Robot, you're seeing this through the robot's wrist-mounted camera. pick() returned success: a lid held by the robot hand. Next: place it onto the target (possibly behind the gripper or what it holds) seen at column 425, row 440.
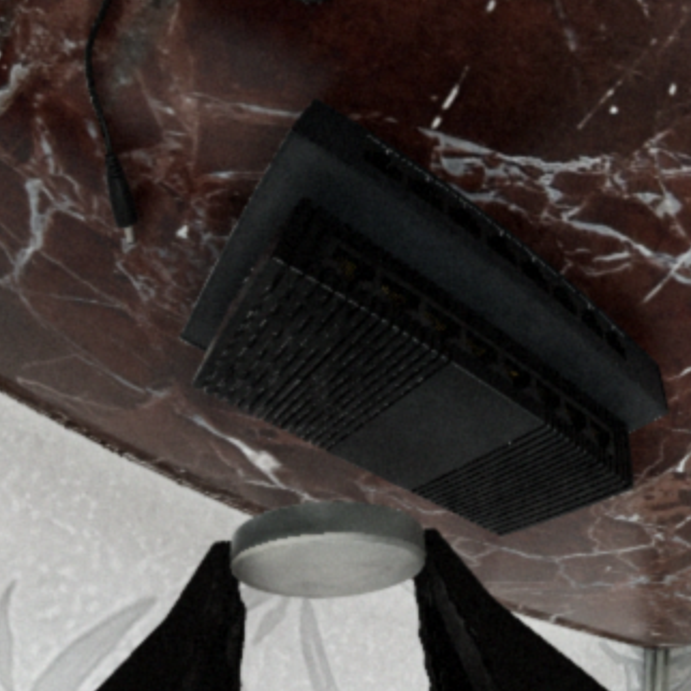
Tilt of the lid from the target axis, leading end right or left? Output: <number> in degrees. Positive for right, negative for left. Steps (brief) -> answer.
Leading end at (327, 542)
10 mm back along its center line: (329, 579)
If it were straight, that would be at (318, 578)
The difference has a component of 11.1 px right
At about 4.1 px/mm, that's 11.1 / 4.1 = 2.7 mm
Its tail end leans asin(2.7 / 10) = 16° that way, so its leading end points left
So: -16
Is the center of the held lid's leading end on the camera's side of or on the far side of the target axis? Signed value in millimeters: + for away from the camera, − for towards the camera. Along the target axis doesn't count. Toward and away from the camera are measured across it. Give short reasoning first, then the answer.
Leading end at (327, 542), target at (425, 440)
Gap along the axis ≈ 42.9 mm
Pushed straight on, it lands at (360, 406)
Its miss has a component of 21.8 px towards the camera
Scale that way ≈ 1.85 px/mm
Offset = 21.8 / 1.85 = 11.8 mm
So: -11.8
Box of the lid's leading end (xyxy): [231, 499, 422, 571]
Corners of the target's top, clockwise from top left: (270, 251), (636, 487), (501, 536), (189, 384)
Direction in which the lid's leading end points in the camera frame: [-0.06, -0.78, 0.62]
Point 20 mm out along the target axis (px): (417, 497)
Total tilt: 16°
